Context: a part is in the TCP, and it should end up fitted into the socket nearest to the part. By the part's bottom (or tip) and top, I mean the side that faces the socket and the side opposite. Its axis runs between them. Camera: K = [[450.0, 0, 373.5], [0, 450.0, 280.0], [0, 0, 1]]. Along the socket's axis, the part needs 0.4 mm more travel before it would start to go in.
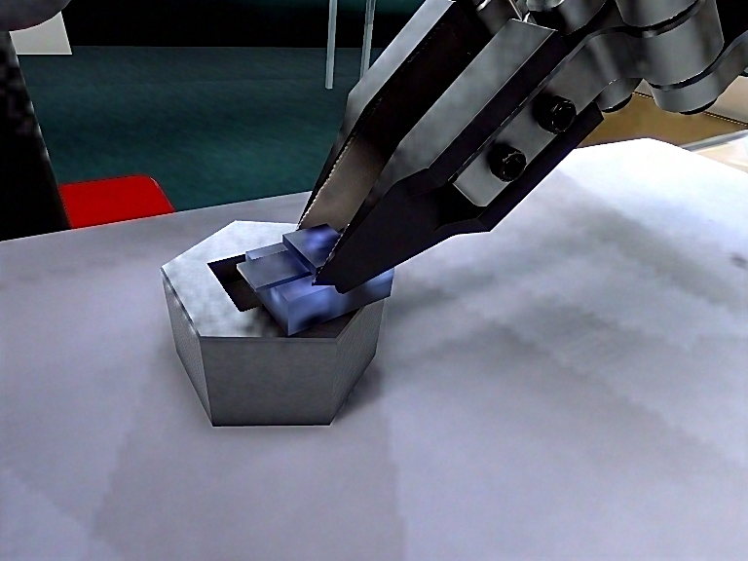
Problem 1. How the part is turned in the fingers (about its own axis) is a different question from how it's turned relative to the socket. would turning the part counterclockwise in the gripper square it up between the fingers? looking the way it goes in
no
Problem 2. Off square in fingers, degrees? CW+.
-17°
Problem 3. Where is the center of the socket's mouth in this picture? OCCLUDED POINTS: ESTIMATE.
x=278, y=270
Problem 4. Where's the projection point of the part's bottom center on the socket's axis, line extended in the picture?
x=278, y=269
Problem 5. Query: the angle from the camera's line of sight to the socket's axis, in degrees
54°
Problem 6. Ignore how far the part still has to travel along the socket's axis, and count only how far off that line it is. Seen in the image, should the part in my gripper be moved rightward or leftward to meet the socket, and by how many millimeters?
Leftward, 9.6 mm
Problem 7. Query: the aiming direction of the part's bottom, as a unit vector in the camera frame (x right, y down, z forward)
[-0.10, 0.80, 0.59]
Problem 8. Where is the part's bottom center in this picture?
x=319, y=290
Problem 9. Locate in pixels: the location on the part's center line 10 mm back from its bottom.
x=321, y=253
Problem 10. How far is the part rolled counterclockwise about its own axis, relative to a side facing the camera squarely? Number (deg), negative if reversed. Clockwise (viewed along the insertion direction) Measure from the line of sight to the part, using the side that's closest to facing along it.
32
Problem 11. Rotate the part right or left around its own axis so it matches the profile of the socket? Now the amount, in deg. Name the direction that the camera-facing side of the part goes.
Left, 1°
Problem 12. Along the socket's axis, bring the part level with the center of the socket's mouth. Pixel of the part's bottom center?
x=319, y=291
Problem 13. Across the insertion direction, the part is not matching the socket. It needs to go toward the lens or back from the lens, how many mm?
Back from the lens, 7.9 mm.
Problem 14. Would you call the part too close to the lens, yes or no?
Yes
